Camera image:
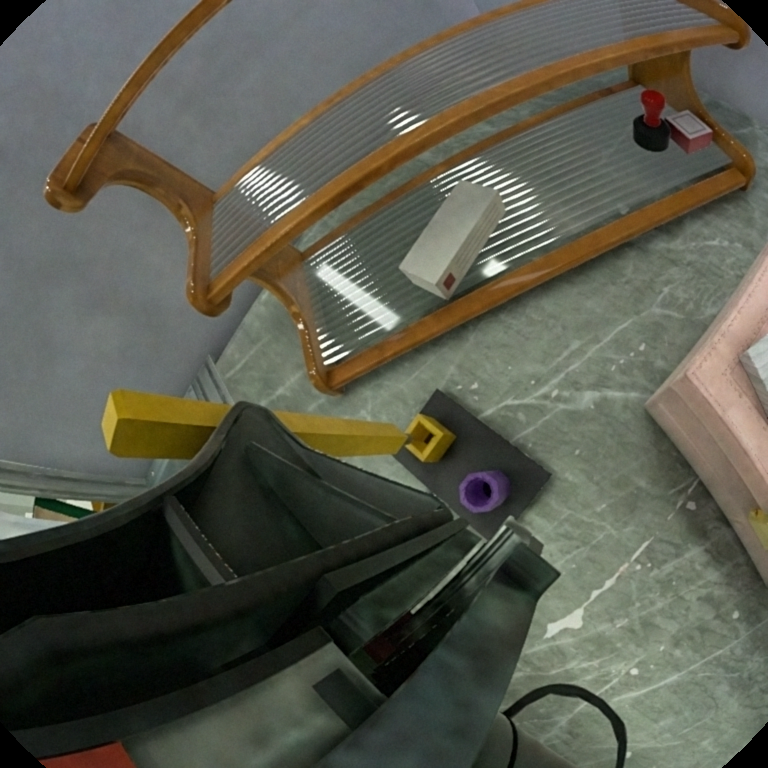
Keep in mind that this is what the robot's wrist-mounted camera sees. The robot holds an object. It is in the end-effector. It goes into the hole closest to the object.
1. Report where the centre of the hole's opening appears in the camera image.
(420, 437)
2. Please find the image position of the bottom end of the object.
(409, 439)
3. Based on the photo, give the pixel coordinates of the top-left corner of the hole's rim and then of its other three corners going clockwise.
(419, 421), (435, 435), (422, 453), (406, 439)
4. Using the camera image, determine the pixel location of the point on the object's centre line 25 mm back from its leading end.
(392, 438)
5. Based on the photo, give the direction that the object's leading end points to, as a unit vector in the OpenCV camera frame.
[0.49, 0.14, 0.86]
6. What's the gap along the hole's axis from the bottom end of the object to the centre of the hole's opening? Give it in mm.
21.7 mm
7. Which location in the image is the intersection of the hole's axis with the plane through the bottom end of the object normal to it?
(408, 435)
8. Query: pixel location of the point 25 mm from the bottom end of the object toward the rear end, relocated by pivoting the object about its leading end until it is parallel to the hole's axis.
(392, 436)
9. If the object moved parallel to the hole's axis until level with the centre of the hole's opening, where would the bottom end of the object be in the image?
(421, 441)
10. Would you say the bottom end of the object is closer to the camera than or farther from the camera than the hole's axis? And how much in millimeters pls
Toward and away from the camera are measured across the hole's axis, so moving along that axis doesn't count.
1.4 mm closer
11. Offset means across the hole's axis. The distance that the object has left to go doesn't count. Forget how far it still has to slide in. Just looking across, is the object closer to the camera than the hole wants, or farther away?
closer
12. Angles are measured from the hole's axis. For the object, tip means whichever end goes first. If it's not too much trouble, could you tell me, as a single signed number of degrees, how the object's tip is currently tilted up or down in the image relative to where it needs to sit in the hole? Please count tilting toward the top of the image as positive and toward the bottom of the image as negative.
+4°
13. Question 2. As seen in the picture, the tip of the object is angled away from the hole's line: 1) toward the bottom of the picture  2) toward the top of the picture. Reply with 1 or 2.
2
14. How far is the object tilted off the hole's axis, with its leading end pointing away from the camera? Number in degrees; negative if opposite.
1
